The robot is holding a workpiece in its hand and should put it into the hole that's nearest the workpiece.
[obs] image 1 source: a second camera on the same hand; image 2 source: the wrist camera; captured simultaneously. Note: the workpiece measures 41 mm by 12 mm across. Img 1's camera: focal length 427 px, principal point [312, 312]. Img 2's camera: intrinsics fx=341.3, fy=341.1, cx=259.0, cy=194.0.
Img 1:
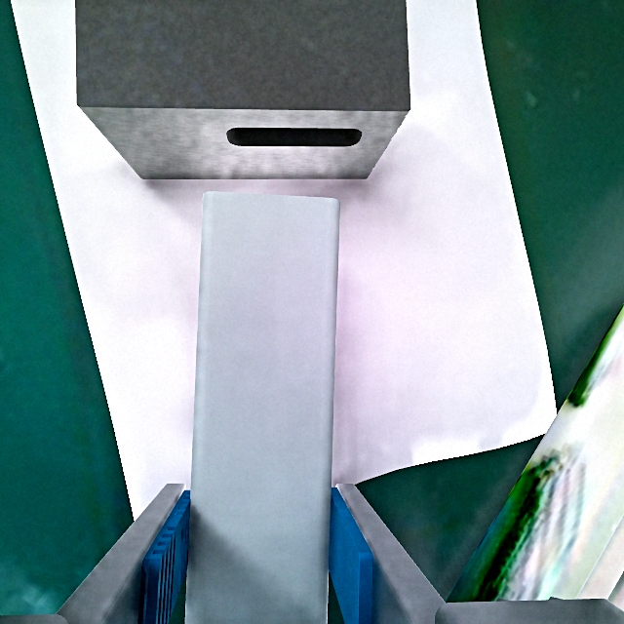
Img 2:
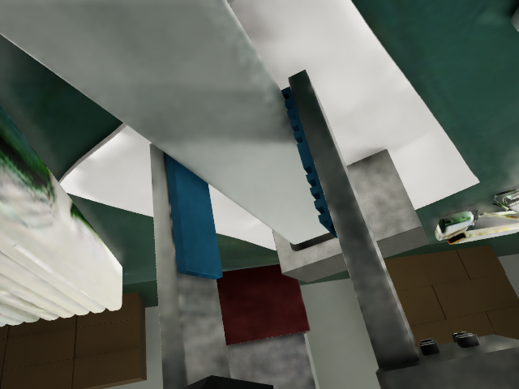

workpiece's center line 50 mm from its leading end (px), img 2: [289, 193]
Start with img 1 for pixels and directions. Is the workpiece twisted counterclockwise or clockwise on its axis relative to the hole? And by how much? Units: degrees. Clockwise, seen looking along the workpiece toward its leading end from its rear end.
counterclockwise, 1°
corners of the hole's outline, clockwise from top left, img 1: [224, 127], [365, 128], [356, 146], [229, 146]
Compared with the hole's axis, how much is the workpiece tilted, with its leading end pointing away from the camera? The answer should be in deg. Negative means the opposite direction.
-1
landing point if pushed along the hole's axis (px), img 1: [270, 132]
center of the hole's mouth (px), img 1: [294, 137]
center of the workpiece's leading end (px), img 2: [320, 225]
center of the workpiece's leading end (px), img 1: [272, 200]
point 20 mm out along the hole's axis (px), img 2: [307, 225]
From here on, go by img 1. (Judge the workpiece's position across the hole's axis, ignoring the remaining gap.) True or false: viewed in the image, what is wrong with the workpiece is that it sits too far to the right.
False
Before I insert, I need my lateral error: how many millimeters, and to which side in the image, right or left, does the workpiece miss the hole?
8 mm, left
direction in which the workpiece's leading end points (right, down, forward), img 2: [0.43, 0.37, 0.82]
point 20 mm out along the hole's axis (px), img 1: [297, 200]
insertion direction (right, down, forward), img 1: [-0.04, -1.00, 0.04]
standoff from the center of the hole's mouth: 21 mm
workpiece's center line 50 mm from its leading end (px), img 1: [266, 365]
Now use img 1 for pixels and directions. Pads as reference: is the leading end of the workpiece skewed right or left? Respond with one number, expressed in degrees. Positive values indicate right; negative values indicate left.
0
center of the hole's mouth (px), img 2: [319, 233]
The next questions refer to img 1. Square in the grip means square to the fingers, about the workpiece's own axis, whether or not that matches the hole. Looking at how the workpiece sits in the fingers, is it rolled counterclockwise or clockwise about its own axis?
counterclockwise
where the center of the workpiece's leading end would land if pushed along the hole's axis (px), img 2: [331, 233]
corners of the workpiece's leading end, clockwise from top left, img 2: [286, 228], [350, 203], [357, 221], [290, 246]
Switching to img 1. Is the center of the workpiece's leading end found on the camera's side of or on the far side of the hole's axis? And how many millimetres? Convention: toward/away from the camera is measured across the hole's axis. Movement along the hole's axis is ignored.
camera's side, 4 mm
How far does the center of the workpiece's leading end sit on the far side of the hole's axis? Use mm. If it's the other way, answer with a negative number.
-4
